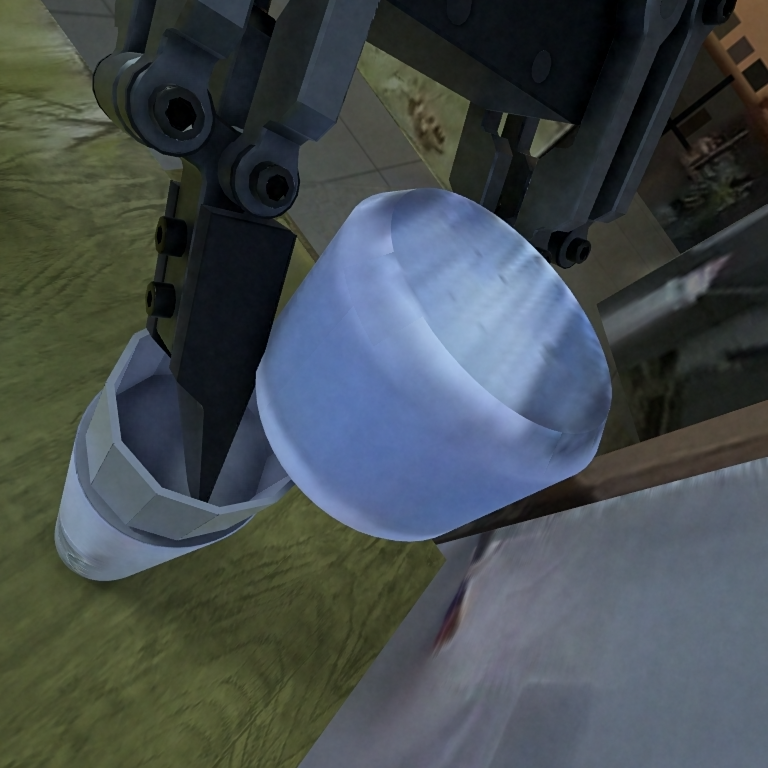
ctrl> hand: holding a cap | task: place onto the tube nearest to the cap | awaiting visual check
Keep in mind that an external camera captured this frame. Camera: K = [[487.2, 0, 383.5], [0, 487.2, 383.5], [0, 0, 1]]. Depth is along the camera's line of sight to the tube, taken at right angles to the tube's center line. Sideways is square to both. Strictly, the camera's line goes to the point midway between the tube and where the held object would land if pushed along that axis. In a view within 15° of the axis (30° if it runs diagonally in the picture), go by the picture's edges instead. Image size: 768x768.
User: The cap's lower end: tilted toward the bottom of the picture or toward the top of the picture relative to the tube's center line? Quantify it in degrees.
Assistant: Down, 5°

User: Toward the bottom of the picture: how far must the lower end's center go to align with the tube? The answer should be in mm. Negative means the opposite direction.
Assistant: -20.1

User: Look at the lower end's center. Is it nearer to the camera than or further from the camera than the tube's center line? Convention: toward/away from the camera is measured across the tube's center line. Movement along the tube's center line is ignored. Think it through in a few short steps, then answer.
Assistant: Lower end at (378, 410), tube at (227, 404)
Gap along the axis ≈ 24.4 mm
Pushed straight on, it lands at (319, 447)
Its miss has a component of 42.7 px further from the camera
Scale that way ≈ 4.0 px/mm
Offset = 42.7 / 4.0 = 10.7 mm
Answer: Further

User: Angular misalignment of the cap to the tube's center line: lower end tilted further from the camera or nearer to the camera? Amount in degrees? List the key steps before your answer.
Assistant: If it were straight, the cap would be seen about 41° from end-on
It's seen about 46° from end-on
Its back end leans 46 - 41 = 5° further from the camera, so its lower end points nearer to the camera
Answer: Nearer, 5°
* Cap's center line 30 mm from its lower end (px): (487, 320)
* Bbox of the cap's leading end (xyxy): [252, 303, 476, 543]
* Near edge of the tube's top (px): (132, 470)
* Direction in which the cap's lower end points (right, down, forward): [-0.56, 0.50, 0.66]
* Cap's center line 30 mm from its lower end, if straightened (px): (491, 339)
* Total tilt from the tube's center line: 7°
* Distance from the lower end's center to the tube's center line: 22.8 mm
